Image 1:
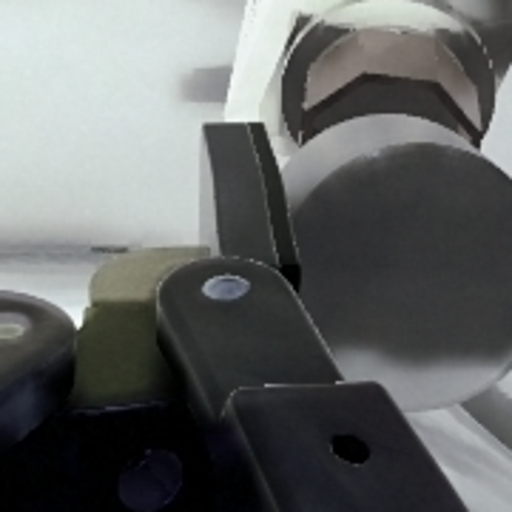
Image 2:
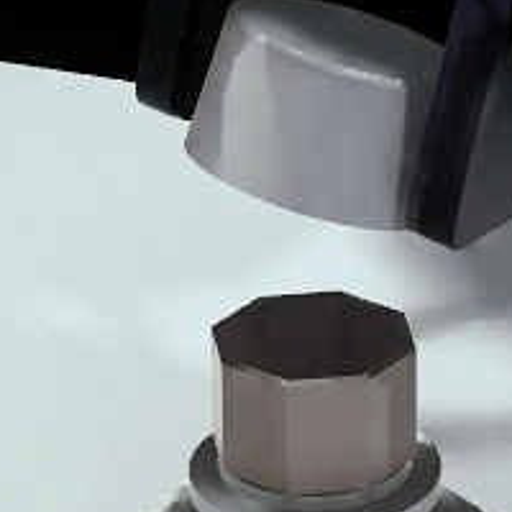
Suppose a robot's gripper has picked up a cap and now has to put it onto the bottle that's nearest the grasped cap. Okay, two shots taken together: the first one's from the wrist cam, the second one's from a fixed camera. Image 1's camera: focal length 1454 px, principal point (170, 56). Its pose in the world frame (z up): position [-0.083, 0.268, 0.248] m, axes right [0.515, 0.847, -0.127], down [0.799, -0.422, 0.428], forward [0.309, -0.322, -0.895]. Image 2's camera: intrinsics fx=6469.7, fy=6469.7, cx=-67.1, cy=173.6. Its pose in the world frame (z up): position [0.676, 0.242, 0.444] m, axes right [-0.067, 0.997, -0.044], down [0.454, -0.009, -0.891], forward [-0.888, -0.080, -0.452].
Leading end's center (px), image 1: (385, 239)
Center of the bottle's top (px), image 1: (387, 156)
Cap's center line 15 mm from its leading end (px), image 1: (411, 273)
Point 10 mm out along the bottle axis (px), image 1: (388, 196)
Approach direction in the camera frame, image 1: [0.13, -0.43, 0.89]
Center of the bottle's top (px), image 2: (312, 337)
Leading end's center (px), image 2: (307, 180)
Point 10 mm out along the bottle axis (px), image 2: (311, 262)
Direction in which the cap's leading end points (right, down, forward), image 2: [-0.27, 0.92, 0.27]
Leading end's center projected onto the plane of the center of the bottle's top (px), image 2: (311, 335)
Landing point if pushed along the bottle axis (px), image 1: (384, 154)
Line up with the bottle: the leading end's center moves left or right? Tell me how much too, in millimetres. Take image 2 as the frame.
Right, 0.2 mm
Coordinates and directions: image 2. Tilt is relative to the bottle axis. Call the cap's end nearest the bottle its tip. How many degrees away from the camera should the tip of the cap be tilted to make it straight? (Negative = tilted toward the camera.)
11°
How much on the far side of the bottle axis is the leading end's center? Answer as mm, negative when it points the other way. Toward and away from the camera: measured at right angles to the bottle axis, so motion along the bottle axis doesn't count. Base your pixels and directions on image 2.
+0.5
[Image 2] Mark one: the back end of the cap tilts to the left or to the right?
right
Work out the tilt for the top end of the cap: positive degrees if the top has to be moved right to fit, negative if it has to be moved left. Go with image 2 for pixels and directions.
-18°
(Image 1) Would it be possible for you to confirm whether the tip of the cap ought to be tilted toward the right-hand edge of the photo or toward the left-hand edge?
It ought to be tilted toward the right-hand edge.
